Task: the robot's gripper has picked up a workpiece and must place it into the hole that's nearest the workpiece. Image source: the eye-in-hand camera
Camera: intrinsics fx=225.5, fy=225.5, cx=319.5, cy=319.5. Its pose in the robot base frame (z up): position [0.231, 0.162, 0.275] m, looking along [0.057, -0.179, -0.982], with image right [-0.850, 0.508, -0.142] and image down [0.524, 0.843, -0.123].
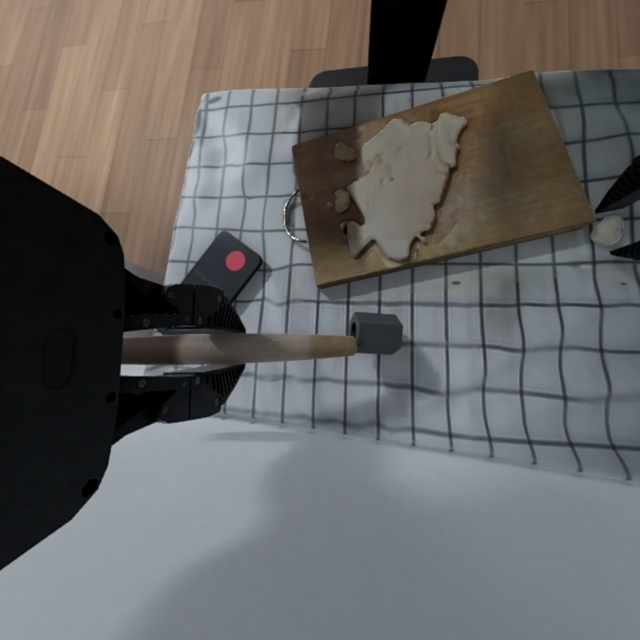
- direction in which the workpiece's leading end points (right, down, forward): [0.99, 0.00, 0.15]
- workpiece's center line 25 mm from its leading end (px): [329, 346]
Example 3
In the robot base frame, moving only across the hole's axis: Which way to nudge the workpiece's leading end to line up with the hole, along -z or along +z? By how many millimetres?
Unclear from this view: somewhere between 25.0 mm -z and 9.0 mm -z. I'd look again from closer, or from another side.
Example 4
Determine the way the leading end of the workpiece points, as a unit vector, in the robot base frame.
[-0.83, 0.47, -0.29]
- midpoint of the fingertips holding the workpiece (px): [230, 348]
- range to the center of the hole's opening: 23.1 cm
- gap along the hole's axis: 1.3 mm
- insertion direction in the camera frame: [0.99, 0.06, 0.12]
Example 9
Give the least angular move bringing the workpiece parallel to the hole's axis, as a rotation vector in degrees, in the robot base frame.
[2, 1, -4]
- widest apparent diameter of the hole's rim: 21 px
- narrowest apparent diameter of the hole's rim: 6 px
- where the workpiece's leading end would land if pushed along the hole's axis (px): [357, 346]
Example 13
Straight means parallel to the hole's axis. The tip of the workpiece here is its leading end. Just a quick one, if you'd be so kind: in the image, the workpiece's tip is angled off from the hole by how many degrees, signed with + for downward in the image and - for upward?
-4°
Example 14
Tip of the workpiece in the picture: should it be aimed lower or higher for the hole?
lower
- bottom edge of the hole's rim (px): [352, 342]
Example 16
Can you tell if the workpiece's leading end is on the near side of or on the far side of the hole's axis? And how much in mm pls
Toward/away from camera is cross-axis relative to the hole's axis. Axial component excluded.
Can't tell exactly from this view: probably between 18.0 mm to the near side and 2.0 mm to the near side. I'd look again from closer, or from another side.
